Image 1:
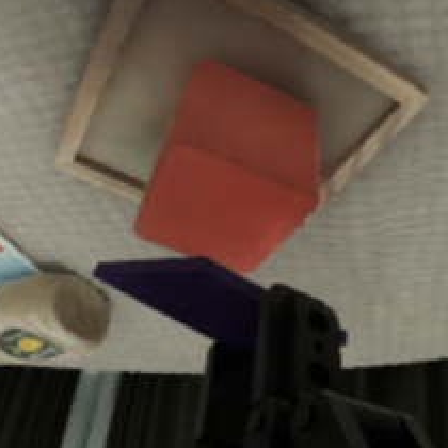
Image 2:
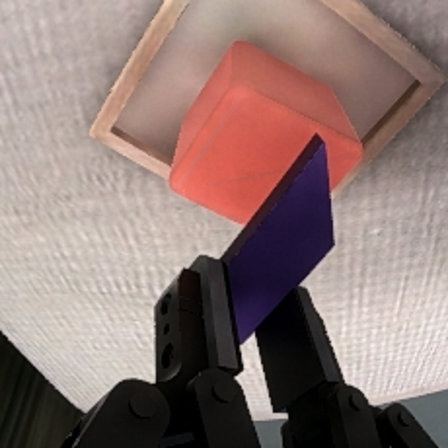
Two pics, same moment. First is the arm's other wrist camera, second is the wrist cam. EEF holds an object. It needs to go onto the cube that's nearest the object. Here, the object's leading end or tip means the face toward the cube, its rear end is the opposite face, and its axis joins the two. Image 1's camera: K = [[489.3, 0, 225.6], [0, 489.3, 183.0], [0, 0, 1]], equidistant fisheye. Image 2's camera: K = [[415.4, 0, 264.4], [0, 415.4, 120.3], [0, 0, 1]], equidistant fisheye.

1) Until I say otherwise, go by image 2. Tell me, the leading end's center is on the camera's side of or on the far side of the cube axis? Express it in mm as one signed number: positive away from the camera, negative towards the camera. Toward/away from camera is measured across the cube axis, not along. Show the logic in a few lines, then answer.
Image 2: leading end at [270, 251], cube at [264, 174]
Image 1: leading end at [222, 299], cube at [216, 221]
Let g be the gap along the axis, d the offset away from image 2's camera, and s the offset to the right in image 2
s ≈ 0.5 mm
In image 2 it looks 23.2 mm out along the axis: 0.59 g + 0.81 d = 23.2
In image 1 it looks 23.1 mm out along the axis: 0.77 g - 0.19 d - 0.6 s = 23.1
Solving: g = 31.8 mm, d = 5.5 mm
Answer: +5.5
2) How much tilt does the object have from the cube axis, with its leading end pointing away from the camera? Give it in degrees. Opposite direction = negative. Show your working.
Leading end at [270, 251]
10 mm back along its center line: [279, 274]
If it were straight, that would be at [272, 276]
The difference has a component of 1.3 px towards the camera
At about 2.25 px/mm, that's 1.3 / 2.25 = 0.6 mm
Its rear end leans asin(0.6 / 10) = 3° that way, so its leading end points away from the camera
Answer: +3
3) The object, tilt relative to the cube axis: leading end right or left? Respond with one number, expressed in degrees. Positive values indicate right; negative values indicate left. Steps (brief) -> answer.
Leading end at [270, 251]
10 mm back along its center line: [279, 274]
If it were straight, that would be at [272, 276]
The difference has a component of 7.2 px right
At about 3.6 px/mm, that's 7.2 / 3.6 = 2.0 mm
Its rear end leans asin(2.0 / 10) = 12° that way, so its leading end points left
Answer: -12
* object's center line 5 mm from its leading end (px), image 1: [219, 311]
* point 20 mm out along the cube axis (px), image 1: [209, 269]
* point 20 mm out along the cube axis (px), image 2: [266, 211]
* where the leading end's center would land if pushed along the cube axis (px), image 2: [266, 186]
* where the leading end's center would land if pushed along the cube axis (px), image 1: [232, 219]
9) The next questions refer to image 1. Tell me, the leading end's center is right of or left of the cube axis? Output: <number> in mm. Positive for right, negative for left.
+5.3
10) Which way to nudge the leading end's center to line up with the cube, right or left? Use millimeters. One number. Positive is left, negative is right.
+5.3
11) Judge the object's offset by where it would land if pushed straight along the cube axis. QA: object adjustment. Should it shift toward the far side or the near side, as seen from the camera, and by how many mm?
Far side, 2.0 mm
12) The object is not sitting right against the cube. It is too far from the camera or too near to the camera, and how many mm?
Too near to the camera, by 2.0 mm.
